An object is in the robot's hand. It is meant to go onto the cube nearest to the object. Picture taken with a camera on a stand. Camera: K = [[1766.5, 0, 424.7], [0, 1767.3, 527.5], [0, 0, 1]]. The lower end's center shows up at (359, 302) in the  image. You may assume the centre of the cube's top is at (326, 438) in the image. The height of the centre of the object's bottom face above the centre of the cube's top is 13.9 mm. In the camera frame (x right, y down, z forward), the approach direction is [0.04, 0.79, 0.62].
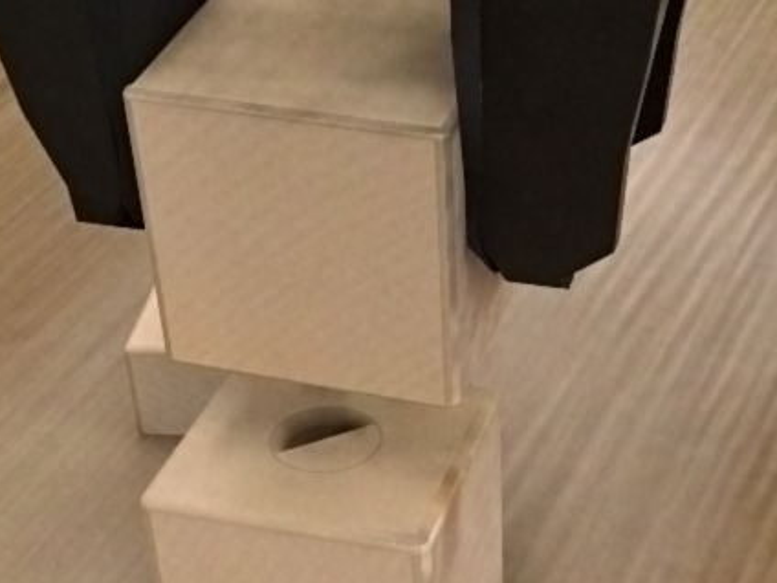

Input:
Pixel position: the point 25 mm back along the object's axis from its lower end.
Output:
(341, 80)

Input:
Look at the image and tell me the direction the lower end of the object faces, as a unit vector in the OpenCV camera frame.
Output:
[0.04, 0.75, 0.66]

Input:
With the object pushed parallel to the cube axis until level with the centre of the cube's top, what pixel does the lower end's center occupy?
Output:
(367, 413)

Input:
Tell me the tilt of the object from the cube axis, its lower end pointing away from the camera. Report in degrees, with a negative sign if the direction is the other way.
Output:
+3

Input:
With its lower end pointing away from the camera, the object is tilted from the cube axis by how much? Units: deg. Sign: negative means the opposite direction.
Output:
+3

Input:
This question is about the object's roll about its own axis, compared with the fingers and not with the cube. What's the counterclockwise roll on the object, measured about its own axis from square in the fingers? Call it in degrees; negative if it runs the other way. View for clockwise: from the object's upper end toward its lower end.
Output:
-2

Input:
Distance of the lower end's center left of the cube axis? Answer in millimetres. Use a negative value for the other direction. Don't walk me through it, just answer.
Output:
-4.6

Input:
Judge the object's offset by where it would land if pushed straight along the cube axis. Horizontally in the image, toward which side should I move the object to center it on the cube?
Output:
The left.

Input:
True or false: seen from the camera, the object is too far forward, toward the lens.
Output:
False

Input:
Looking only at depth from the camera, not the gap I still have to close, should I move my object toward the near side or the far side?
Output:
Toward the near side.

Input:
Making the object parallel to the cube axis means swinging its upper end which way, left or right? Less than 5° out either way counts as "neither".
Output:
neither

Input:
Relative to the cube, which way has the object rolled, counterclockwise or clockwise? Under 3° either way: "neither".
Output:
neither

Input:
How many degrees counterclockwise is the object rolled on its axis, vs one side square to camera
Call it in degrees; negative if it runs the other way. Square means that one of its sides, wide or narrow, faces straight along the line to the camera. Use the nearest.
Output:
-23
